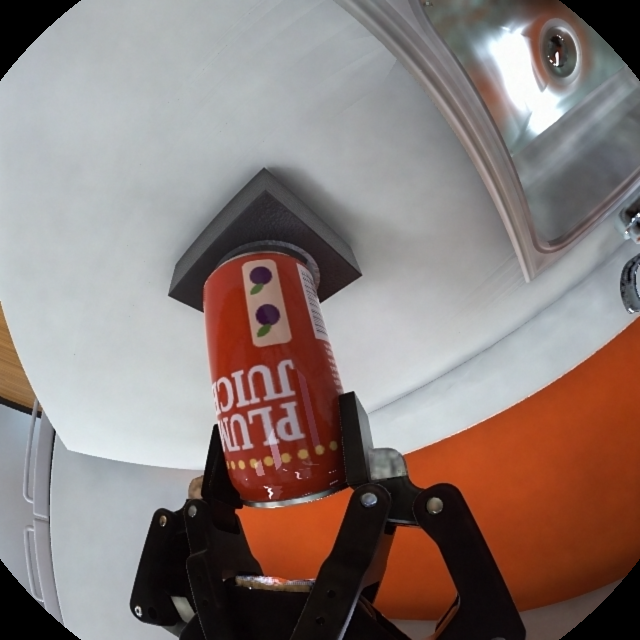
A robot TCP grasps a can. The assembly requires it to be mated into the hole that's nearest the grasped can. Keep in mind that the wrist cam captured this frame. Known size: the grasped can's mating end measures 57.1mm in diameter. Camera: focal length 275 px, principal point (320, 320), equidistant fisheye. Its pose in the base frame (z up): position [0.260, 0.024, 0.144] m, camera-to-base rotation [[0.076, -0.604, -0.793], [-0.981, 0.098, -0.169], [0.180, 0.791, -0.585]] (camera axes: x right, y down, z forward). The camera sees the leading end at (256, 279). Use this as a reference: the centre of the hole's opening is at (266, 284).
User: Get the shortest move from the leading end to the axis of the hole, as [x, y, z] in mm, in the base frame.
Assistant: [-13.7, -4.8, 0.0]

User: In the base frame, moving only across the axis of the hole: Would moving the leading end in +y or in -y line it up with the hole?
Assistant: -y

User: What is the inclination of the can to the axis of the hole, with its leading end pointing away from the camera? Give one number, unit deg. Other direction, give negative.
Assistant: -13

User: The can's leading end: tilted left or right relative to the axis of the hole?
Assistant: Left

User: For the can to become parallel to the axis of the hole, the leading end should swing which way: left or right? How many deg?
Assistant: Right, 6 degrees

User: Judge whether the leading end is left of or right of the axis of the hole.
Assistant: Left

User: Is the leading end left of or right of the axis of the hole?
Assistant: Left

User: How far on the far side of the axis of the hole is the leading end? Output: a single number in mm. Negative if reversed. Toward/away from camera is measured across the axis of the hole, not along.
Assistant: -14

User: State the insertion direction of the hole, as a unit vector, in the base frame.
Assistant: [0.00, 0.00, -1.00]

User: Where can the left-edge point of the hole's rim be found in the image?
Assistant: (217, 288)

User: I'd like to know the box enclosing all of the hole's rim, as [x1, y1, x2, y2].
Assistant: [217, 244, 314, 315]

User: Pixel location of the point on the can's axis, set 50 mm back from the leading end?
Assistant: (273, 371)

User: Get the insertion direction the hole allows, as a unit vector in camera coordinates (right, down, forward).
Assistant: [-0.18, -0.79, 0.59]

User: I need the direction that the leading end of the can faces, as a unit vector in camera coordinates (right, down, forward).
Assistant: [-0.24, -0.90, 0.37]

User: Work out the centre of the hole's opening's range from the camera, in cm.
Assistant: 16.2 cm

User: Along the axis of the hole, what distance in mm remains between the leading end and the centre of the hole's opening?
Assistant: 9 mm

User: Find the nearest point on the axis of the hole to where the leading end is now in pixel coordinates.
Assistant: (267, 295)

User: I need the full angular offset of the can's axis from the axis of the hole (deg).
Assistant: 14 degrees
